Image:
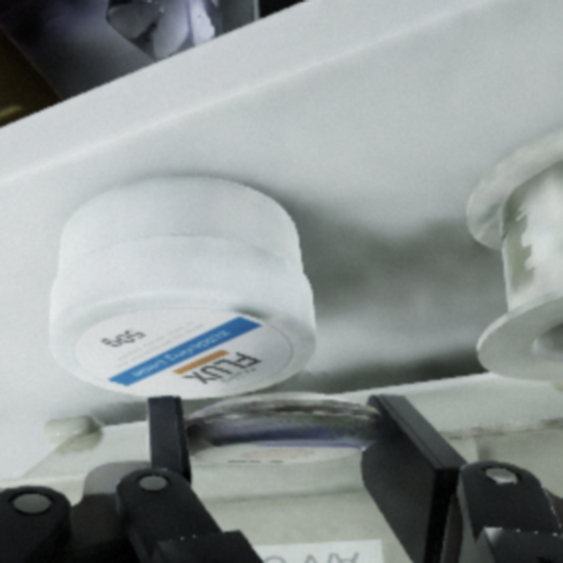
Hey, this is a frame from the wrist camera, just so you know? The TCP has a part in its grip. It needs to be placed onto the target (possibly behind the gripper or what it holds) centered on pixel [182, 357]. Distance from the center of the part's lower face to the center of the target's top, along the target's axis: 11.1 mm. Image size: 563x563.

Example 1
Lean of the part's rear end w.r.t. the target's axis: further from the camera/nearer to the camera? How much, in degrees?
Further, 9 degrees
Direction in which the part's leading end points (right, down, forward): [-0.02, -0.97, 0.25]

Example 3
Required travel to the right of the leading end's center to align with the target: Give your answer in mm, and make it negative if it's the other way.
-19.5
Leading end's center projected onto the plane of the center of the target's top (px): [271, 357]
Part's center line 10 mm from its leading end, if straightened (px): [276, 449]
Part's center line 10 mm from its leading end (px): [277, 451]
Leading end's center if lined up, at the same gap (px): [183, 404]
